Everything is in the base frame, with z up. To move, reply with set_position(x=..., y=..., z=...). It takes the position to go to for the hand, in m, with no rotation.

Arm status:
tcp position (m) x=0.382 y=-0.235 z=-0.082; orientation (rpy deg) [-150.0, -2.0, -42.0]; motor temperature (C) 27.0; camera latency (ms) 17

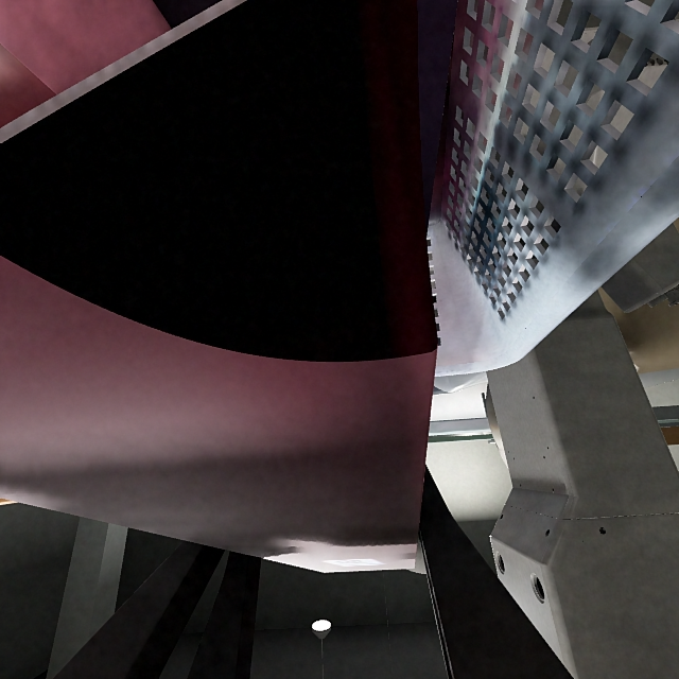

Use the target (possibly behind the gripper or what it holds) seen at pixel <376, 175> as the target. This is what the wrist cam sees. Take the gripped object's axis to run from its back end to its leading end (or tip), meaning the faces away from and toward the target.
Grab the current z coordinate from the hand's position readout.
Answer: -0.082 m
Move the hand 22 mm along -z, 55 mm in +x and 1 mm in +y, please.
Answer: set_position(x=0.437, y=-0.234, z=-0.104)
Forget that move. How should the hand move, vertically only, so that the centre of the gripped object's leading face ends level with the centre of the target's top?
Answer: set_position(x=0.382, y=-0.235, z=-0.173)
